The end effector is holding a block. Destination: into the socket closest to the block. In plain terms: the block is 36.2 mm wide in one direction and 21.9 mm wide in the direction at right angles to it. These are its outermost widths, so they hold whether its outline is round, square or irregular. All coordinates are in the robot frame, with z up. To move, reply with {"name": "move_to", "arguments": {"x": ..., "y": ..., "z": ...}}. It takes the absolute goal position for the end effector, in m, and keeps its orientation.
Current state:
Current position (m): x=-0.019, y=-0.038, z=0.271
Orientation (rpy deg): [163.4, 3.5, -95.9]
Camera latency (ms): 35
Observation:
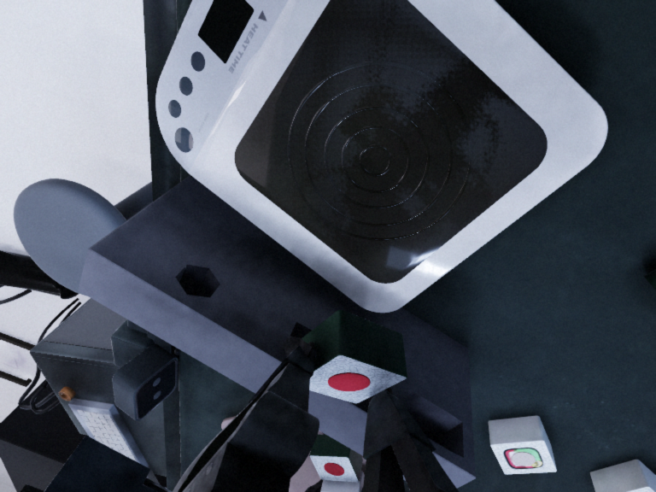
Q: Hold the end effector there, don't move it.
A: {"name": "move_to", "arguments": {"x": -0.019, "y": -0.038, "z": 0.271}}

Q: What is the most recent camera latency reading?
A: 35 ms
